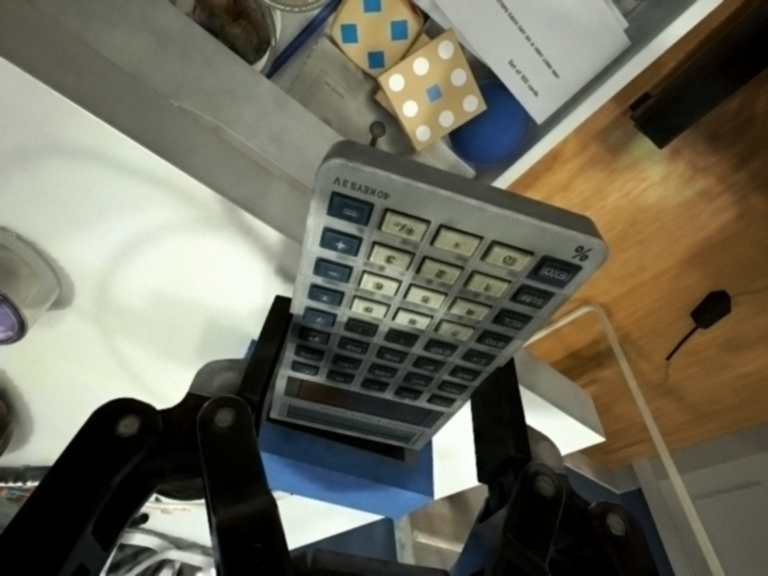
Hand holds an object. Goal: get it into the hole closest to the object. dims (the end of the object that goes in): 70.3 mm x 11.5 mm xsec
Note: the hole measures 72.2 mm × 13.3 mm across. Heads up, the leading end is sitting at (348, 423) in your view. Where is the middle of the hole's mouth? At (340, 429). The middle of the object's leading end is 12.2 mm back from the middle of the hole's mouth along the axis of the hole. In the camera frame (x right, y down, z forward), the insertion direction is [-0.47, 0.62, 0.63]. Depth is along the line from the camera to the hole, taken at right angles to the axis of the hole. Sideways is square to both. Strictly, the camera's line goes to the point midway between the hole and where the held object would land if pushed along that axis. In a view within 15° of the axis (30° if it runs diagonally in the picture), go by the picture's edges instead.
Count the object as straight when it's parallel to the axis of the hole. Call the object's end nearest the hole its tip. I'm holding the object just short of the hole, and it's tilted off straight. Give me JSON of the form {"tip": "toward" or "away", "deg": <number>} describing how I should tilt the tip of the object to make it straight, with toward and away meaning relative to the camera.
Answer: {"tip": "toward", "deg": 10}

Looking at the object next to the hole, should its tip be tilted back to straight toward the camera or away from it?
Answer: Its tip should be tilted back toward the camera.

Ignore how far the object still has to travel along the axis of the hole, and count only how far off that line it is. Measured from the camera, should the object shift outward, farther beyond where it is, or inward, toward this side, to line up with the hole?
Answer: Outward

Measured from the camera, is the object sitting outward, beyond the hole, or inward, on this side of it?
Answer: Inward

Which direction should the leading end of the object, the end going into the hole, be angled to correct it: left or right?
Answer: left

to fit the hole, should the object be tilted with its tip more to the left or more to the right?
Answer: left

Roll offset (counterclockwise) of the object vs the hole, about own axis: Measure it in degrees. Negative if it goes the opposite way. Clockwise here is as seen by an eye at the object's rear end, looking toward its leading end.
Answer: -1
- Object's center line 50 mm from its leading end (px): (377, 370)
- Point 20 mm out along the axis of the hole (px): (358, 411)
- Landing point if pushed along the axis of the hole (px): (338, 433)
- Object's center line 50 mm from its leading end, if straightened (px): (402, 368)
